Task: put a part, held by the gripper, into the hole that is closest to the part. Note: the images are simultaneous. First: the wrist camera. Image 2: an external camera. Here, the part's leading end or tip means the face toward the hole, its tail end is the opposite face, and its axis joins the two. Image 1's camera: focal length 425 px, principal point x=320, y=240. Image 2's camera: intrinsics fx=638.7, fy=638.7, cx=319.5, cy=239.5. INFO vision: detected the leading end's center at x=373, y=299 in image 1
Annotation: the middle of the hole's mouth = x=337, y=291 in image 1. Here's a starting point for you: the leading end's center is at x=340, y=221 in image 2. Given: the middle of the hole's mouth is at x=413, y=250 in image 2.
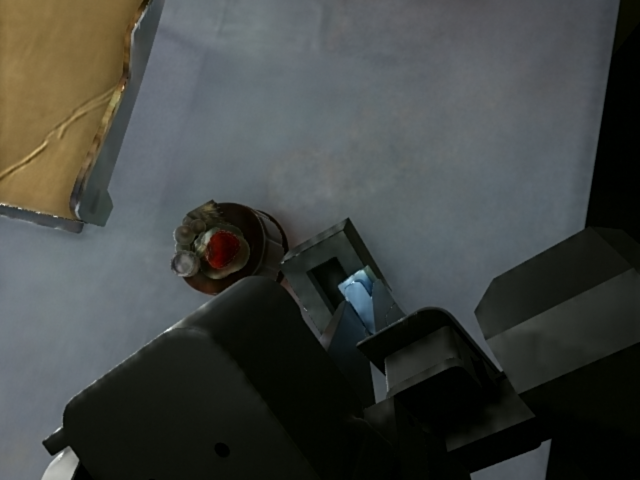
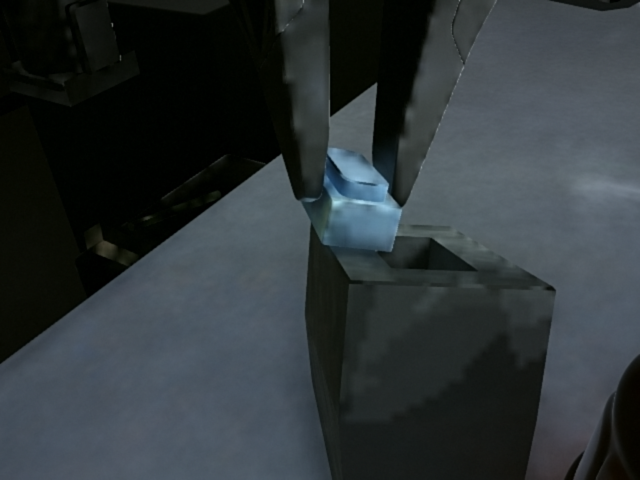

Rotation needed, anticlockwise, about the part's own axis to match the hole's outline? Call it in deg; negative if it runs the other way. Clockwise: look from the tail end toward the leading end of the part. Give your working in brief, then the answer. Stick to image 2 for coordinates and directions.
Across its leading end, its midline runs from x=308, y=217 to x=372, y=224
Matched to the hole, that would run from x=307, y=215 to x=373, y=226
So it's rolled about 6° anticlockwise
Answer: -6

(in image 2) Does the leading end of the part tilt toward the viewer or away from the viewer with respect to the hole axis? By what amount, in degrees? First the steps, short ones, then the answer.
Leading end at x=340, y=221
10 mm back along its center line: x=350, y=181
If it were straight, that would be at x=344, y=179
The difference has a component of 0.8 px toward the viewer
At about 0.52 px/mm, that's 0.8 / 0.52 = 1.5 mm
Its tail end leans asin(1.5 / 10) = 9° that way, so its leading end points away from the viewer
Answer: Away, 9°

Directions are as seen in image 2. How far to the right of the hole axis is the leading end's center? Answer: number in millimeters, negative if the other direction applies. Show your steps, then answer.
Leading end at x=340, y=221, hole at x=413, y=250
Gap along the axis ≈ 4.2 mm
Pushed straight in, it lands at x=339, y=238
Its miss has a component of 74.7 px to the left
Scale that way ≈ 4.31 px/mm
Offset = 74.7 / 4.31 = 17.3 mm
Answer: -17.3

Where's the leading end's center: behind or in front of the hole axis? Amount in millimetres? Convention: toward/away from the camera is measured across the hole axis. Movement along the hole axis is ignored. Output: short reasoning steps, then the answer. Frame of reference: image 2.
Image 2: leading end at x=340, y=221, hole at x=413, y=250
Image 1: leading end at x=373, y=299, hole at x=337, y=291
Let g be the gap along the axis, d the offset away from image 2's camera, and s the offset to the right in image 2
s ≈ -17.3 mm
In image 2 it looks 5.3 mm out along the axis: 0.98 g + 0.21 d + 0.01 s = 5.3
In image 1 it looks -2.2 mm out along the axis: 0.4 g + 0.75 d + 0.52 s = -2.2
Solving: g = 4.1 mm, d = 6.9 mm
Answer: Behind, 6.9 mm

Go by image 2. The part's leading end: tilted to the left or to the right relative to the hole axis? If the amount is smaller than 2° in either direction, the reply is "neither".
Left
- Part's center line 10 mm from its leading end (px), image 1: x=368, y=305
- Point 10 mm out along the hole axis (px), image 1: x=334, y=299
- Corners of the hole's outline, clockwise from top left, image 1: x=305, y=272, x=335, y=256, x=369, y=311, x=338, y=325
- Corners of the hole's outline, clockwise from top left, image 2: x=359, y=234, x=430, y=237, x=479, y=271, x=391, y=268
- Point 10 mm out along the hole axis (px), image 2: x=417, y=207
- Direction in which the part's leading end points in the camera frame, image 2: [-0.20, 0.91, 0.37]
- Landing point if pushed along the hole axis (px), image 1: x=373, y=296

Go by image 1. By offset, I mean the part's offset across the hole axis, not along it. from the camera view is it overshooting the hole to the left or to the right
to the right

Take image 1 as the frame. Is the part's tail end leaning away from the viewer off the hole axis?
No

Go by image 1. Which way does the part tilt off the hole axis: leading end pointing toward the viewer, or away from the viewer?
Away
